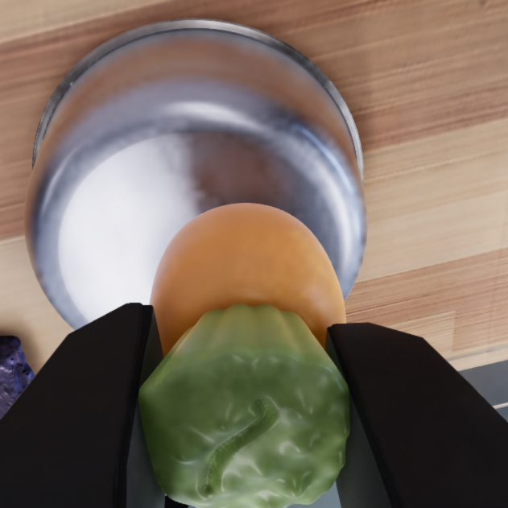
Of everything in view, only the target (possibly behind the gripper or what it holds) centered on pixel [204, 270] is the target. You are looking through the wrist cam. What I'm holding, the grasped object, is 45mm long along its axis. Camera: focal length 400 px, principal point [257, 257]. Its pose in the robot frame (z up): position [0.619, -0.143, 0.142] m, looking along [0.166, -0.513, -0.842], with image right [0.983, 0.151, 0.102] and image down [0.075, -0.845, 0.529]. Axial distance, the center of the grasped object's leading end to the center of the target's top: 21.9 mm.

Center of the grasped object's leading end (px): [245, 281]
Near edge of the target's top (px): [191, 109]
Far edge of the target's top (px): [212, 376]
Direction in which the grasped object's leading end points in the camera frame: [-0.05, -0.47, 0.88]
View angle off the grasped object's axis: 32°
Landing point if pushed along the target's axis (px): [239, 233]
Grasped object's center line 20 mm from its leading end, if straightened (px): [254, 346]

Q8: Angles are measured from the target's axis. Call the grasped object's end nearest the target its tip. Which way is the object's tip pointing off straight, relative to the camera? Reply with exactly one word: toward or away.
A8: away

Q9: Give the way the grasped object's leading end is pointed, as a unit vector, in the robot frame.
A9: [0.06, -0.06, -1.00]

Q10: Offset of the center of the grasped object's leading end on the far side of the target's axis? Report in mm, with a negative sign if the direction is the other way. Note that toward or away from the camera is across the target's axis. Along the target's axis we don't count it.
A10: -11.2

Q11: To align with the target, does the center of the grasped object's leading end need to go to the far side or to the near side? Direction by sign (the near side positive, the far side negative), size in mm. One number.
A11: -11.2

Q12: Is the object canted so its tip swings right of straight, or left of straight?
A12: Right

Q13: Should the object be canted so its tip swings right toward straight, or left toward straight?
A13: Left

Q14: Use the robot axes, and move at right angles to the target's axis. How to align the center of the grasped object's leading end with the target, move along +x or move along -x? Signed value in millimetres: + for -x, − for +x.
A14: 8.2

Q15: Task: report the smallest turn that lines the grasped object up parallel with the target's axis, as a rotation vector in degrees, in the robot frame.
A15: [3, 4, 0]
